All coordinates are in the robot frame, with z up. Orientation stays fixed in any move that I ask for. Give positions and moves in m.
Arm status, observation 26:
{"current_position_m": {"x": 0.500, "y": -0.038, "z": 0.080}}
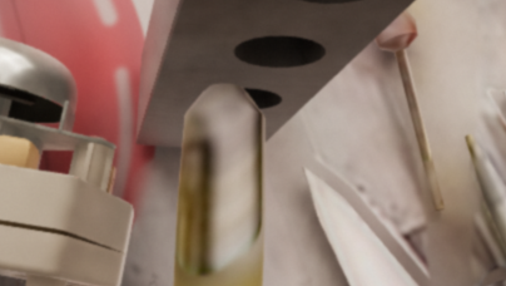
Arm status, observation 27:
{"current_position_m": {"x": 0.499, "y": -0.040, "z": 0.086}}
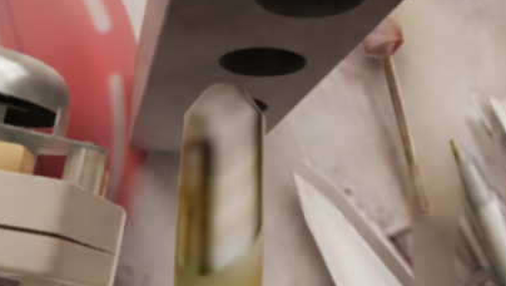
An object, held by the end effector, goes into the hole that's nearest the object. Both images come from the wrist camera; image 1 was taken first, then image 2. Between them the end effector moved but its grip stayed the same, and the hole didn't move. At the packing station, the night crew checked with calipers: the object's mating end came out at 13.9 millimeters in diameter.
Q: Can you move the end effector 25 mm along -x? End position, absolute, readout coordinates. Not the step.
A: {"x": 0.474, "y": -0.040, "z": 0.086}
